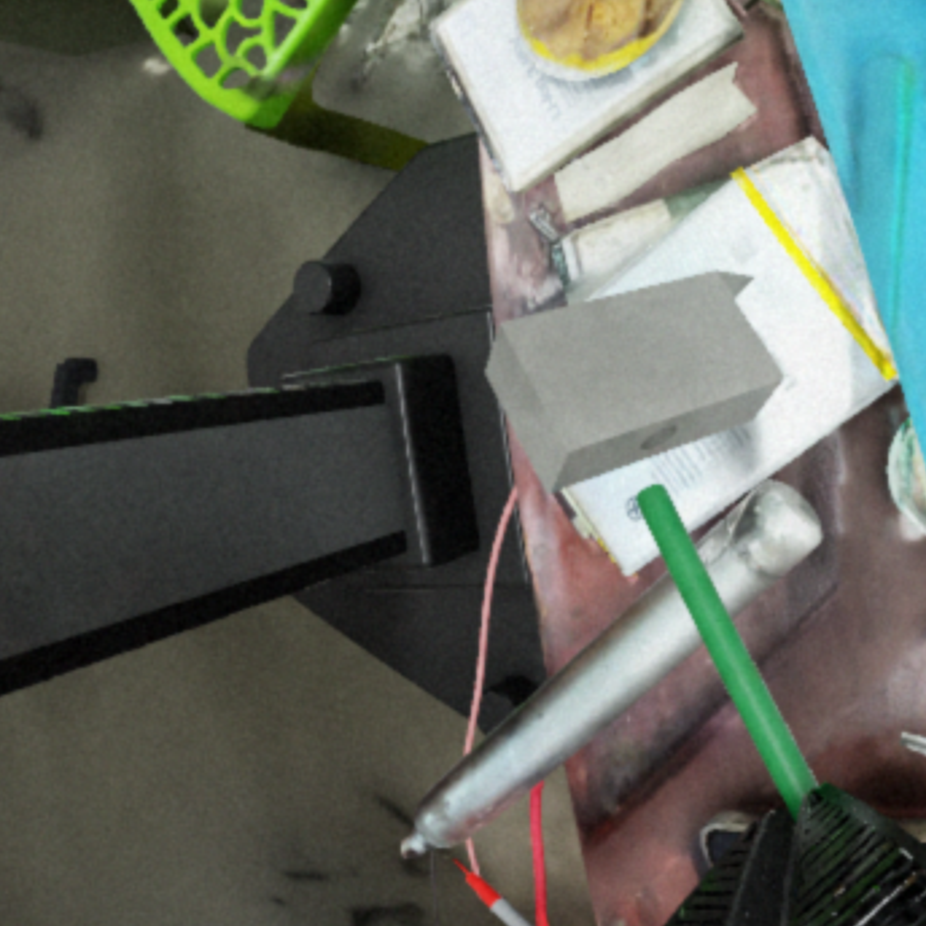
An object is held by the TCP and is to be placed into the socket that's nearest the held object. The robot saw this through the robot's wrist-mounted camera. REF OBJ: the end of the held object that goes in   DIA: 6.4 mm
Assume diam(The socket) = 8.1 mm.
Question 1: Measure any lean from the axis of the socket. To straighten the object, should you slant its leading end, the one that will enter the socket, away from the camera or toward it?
toward

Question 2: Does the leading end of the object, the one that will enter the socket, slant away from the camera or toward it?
away

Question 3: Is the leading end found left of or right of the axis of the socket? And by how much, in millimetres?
7.0 mm left

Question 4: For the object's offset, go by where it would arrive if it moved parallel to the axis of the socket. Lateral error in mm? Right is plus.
-7.0 mm

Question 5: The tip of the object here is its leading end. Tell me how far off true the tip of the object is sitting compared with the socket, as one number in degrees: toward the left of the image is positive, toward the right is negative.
-4°

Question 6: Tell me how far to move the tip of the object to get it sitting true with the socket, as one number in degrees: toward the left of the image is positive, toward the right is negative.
4°
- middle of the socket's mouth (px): [659, 438]
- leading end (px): [649, 492]
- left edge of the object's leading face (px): [634, 499]
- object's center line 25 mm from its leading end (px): [703, 602]
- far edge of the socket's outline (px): [662, 443]
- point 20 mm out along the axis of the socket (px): [709, 522]
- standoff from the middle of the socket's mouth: 9.4 mm
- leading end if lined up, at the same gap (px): [682, 477]
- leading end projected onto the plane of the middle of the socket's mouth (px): [626, 452]
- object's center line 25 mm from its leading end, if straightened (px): [714, 602]
